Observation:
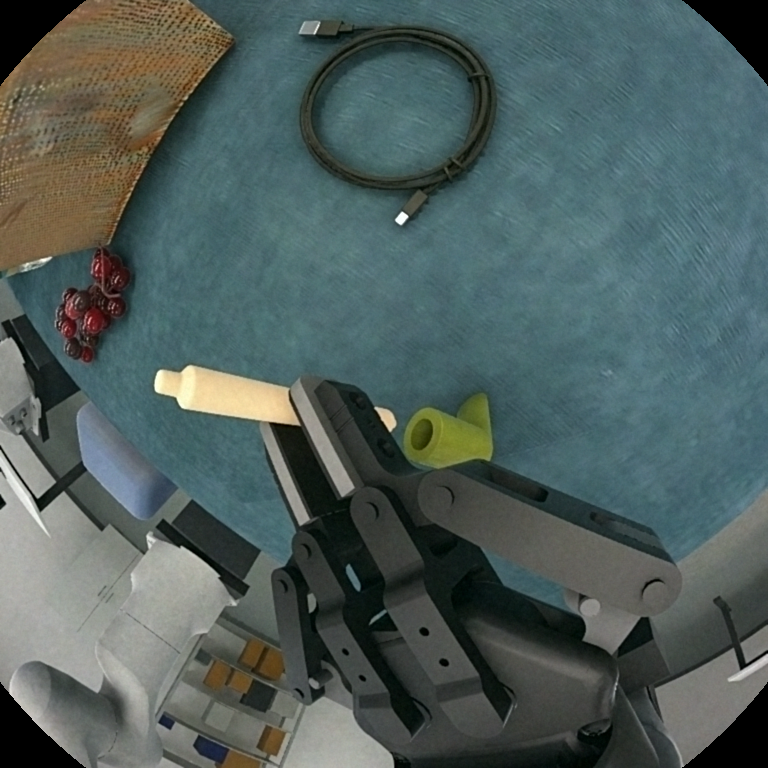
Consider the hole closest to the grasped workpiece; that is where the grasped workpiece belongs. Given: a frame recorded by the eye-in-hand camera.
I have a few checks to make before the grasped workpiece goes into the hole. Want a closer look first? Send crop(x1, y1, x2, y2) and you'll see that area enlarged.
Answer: crop(350, 380, 450, 480)
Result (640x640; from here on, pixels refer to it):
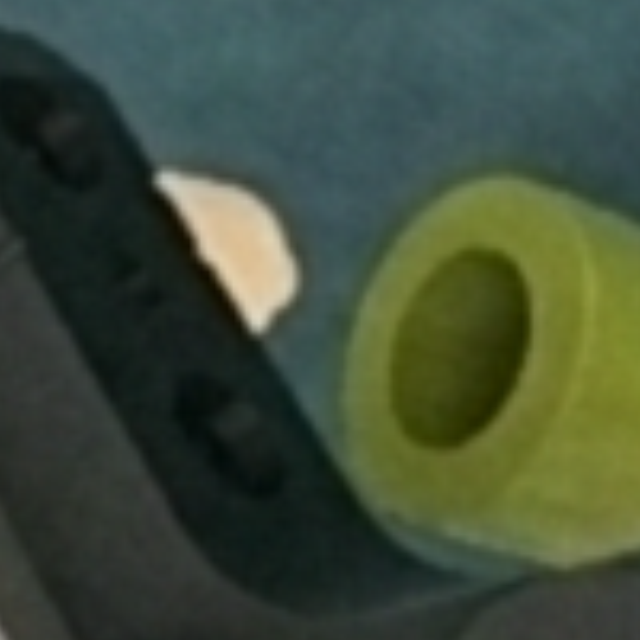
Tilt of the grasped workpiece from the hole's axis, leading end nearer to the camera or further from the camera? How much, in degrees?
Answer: 23 deg further
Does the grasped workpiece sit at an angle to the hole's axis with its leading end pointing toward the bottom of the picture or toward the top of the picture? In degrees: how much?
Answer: 6 deg up
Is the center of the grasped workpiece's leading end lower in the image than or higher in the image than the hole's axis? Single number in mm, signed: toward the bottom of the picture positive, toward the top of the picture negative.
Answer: 0
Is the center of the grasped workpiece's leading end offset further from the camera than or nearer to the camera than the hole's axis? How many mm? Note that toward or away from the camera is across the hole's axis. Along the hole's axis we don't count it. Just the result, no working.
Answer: 0 mm
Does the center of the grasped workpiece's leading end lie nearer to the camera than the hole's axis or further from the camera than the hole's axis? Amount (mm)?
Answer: 0 mm
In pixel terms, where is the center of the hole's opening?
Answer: [457, 347]
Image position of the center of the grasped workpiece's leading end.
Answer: [274, 278]
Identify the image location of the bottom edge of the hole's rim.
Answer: [421, 448]
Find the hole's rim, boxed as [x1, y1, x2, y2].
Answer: [388, 245, 531, 451]
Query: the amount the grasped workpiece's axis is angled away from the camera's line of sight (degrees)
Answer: 35
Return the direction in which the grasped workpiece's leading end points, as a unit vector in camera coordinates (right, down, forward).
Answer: [0.58, 0.18, 0.79]
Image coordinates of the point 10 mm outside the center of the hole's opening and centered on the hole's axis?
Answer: [352, 310]
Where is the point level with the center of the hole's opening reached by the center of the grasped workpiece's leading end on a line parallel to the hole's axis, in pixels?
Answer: [458, 343]
